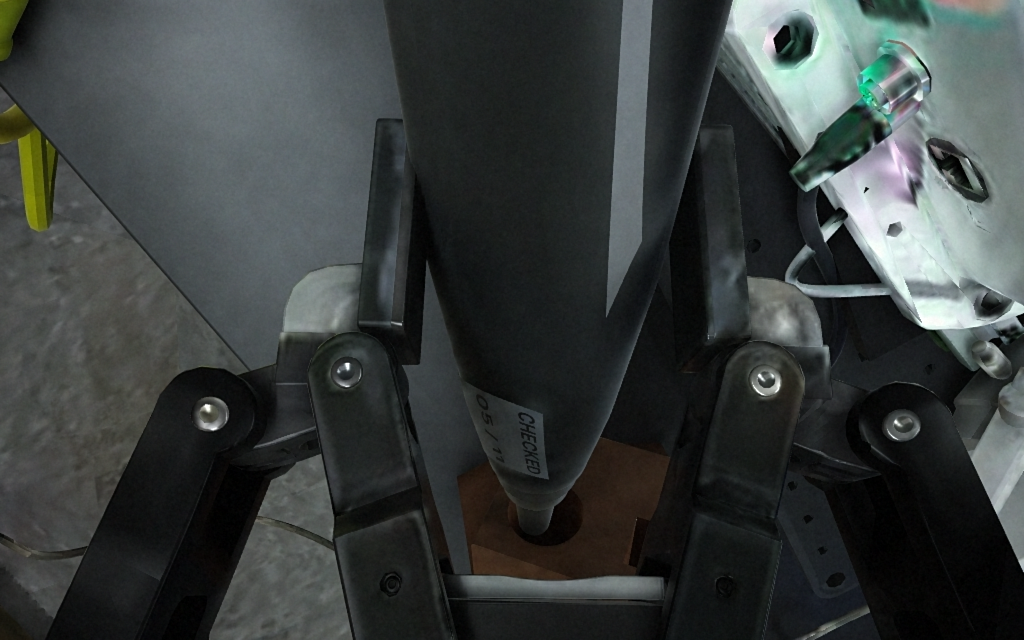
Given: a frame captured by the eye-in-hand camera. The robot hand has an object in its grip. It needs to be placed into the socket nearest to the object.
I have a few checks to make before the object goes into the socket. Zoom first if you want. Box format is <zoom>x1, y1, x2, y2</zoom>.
<zoom>390, 290, 710, 610</zoom>
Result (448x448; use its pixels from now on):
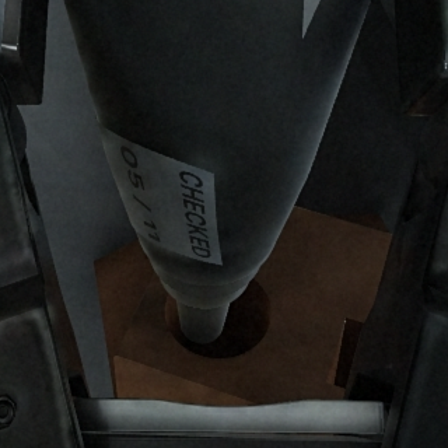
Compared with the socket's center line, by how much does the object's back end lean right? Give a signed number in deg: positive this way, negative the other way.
0
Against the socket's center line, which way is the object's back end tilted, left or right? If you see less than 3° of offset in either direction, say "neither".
neither
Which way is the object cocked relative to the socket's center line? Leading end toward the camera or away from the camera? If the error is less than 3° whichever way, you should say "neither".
Away
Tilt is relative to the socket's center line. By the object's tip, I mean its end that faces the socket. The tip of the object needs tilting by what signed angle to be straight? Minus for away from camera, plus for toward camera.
+9°
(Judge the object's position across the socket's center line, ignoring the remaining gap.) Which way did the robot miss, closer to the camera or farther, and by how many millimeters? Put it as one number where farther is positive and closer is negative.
-5.3 mm
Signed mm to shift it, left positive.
-3.7 mm
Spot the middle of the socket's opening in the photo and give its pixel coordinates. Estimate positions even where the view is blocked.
[217, 310]
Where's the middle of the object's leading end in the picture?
[201, 322]
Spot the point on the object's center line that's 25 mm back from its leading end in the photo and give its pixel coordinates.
[203, 275]
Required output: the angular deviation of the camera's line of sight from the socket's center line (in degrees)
33°
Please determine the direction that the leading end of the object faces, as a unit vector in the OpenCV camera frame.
[0.01, 0.62, 0.79]
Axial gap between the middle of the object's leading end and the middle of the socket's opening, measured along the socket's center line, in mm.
2.9 mm
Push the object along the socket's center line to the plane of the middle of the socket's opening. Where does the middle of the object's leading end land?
[201, 329]
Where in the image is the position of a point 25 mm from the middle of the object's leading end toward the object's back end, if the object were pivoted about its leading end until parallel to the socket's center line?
[202, 259]
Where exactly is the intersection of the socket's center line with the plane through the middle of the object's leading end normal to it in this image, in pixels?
[218, 303]
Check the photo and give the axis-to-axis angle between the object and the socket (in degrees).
9°
